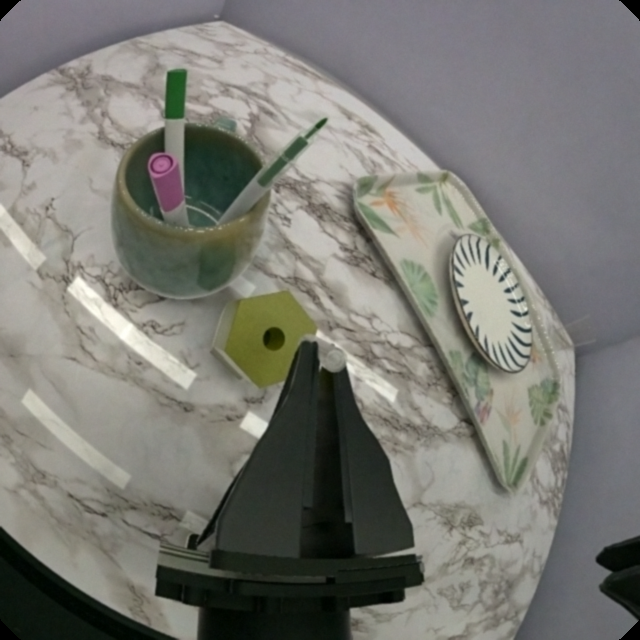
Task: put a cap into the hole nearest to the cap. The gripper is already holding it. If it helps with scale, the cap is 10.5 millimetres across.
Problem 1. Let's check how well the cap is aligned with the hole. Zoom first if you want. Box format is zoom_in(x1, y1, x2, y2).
zoom_in(240, 270, 410, 440)
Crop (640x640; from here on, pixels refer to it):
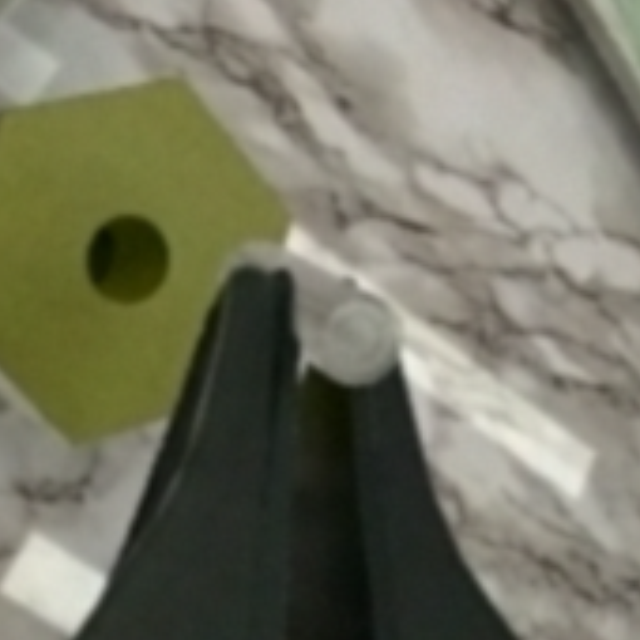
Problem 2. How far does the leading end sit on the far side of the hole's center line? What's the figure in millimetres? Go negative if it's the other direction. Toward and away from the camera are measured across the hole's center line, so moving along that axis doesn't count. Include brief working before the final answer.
Leading end at (258, 280), hole at (128, 259)
Gap along the axis ≈ 33.4 mm
Pushed straight in, it lands at (157, 265)
Its miss has a component of 29.8 px away from the camera
Scale that way ≈ 6.01 px/mm
Offset = 29.8 / 6.01 = 5.0 mm
So: 5.0
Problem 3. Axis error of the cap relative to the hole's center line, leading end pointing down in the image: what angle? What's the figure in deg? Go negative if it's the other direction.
-6
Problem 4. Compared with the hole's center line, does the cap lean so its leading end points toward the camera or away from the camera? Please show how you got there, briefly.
Leading end at (258, 280)
30 mm back along its center line: (327, 320)
If it were straight, that would be at (390, 299)
The difference has a component of 55.1 px toward the camera
At about 8.01 px/mm, that's 55.1 / 8.01 = 6.9 mm
Its rear end leans asin(6.9 / 30) = 13° that way, so its leading end points away from the camera
So: Away
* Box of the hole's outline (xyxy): [85, 214, 169, 304]
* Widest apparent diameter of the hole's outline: 90 px
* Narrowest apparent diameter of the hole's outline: 83 px
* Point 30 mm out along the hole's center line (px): (212, 271)
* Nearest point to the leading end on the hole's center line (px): (224, 273)
